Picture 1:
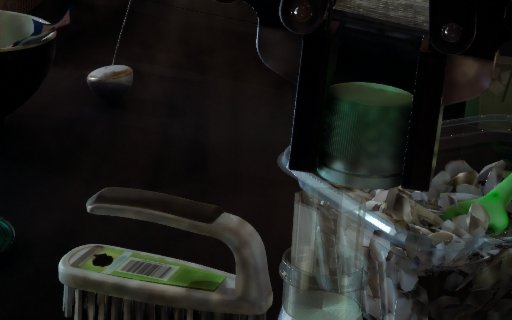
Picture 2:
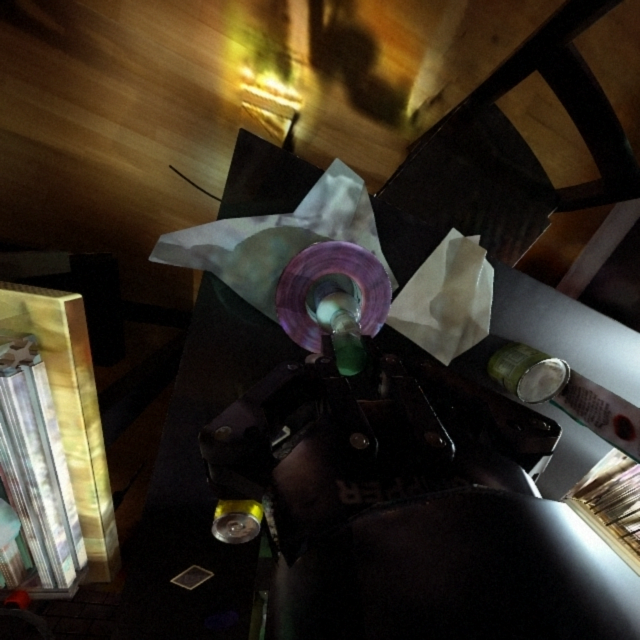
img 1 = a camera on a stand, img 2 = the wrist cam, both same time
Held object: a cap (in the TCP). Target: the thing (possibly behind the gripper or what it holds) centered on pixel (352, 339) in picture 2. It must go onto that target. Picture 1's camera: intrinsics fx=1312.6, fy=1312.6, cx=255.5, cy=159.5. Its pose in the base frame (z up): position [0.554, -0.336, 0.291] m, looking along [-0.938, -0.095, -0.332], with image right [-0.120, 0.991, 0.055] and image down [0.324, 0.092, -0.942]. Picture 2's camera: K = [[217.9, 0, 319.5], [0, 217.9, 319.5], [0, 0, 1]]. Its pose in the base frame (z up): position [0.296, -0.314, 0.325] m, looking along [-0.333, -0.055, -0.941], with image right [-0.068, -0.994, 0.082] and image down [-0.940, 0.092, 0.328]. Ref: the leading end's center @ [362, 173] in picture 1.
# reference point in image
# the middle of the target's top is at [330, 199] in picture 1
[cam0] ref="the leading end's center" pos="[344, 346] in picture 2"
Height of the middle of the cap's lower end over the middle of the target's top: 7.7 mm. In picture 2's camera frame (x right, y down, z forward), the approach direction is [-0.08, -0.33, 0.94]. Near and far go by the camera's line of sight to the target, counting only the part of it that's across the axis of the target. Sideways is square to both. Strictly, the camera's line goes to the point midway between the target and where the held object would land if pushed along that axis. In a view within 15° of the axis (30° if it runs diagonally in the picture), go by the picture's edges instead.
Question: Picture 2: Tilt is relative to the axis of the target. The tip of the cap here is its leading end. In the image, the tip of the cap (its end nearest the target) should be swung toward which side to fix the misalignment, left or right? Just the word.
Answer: left

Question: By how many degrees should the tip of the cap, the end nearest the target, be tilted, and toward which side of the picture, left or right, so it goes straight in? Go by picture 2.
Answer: 2° to the left

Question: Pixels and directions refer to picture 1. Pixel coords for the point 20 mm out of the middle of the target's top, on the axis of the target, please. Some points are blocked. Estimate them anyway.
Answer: [335, 130]

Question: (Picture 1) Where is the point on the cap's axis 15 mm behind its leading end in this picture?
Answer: [368, 121]

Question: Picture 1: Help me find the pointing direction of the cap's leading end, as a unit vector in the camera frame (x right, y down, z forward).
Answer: [-0.08, 0.94, 0.32]

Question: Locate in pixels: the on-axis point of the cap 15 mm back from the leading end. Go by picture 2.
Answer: [347, 355]

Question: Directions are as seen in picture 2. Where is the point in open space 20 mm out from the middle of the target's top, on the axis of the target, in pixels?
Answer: [358, 350]

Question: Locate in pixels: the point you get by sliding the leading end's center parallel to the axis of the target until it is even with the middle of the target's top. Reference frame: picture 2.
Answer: [342, 342]

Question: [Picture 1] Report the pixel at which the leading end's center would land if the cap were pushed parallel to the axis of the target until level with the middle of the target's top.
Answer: [359, 200]

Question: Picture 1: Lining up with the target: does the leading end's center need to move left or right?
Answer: Left
